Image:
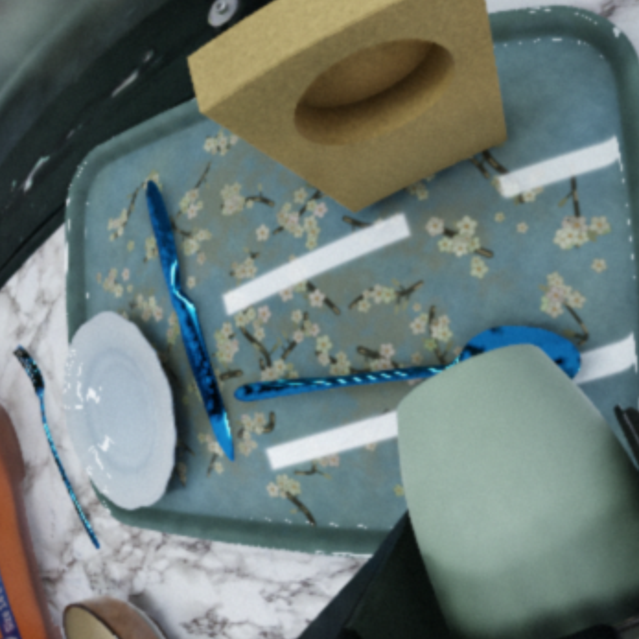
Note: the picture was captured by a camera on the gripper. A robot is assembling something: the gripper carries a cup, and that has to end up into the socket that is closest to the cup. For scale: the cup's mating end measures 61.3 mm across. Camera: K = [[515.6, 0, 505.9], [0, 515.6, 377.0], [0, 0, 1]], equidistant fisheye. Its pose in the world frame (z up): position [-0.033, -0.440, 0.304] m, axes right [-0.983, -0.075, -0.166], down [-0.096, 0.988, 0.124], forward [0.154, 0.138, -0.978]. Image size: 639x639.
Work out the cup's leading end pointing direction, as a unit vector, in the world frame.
[0.53, -0.81, -0.26]

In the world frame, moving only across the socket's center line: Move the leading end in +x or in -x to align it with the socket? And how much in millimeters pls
-x, 7 mm

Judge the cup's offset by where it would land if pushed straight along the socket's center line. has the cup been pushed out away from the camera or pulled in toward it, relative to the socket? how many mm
pulled in toward the camera, 7 mm

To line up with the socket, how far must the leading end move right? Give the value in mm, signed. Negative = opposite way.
10

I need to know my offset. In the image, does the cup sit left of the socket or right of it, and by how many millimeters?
Left of it, 10 mm

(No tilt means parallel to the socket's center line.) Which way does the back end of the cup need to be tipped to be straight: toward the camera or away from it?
The back end needs to be tipped away from the camera.

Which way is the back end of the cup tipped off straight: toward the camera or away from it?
The back end is tipped toward the camera.
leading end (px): (468, 381)
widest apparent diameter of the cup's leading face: 158 px
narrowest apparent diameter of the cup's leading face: 40 px
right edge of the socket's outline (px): (455, 65)
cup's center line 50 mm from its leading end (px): (536, 529)
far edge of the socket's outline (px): (389, 131)
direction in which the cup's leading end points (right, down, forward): [-0.42, -0.88, 0.23]
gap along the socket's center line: 108 mm
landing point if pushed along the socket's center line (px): (345, 98)
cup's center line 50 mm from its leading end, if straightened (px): (533, 521)
